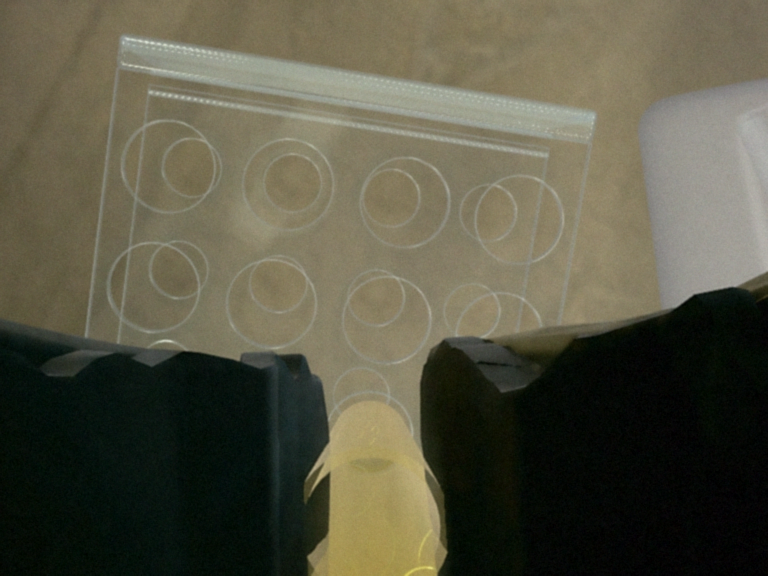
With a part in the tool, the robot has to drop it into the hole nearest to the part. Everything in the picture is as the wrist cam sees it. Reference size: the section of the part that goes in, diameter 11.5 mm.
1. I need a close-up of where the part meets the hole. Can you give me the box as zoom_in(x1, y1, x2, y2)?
zoom_in(240, 256, 560, 576)
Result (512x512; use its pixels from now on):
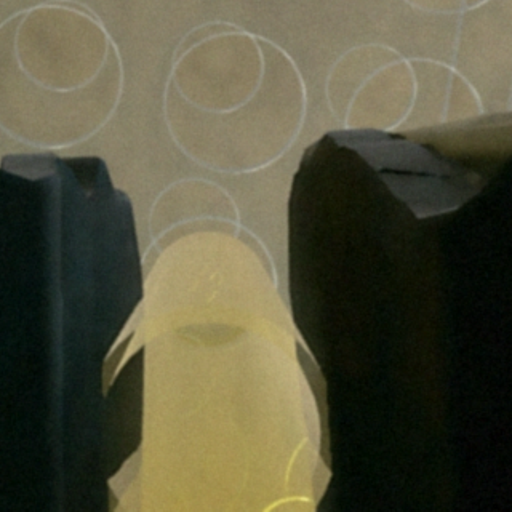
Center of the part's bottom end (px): (208, 287)
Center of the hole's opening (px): (206, 286)
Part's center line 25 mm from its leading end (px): (208, 316)
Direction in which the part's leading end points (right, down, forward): [-0.02, 0.07, 1.00]
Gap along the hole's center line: 3.0 mm
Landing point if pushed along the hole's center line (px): (206, 279)
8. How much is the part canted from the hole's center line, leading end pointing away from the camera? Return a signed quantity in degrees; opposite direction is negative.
11
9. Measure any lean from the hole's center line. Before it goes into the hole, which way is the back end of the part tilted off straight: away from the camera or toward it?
The back end is tilted 11° toward the camera.
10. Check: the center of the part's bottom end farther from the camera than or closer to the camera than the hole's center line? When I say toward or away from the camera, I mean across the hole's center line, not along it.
Closer
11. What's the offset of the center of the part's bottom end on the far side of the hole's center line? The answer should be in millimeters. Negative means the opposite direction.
-0.7
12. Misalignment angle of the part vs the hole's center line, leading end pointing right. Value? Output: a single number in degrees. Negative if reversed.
1
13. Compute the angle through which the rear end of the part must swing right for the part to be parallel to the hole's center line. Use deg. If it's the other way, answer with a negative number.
1
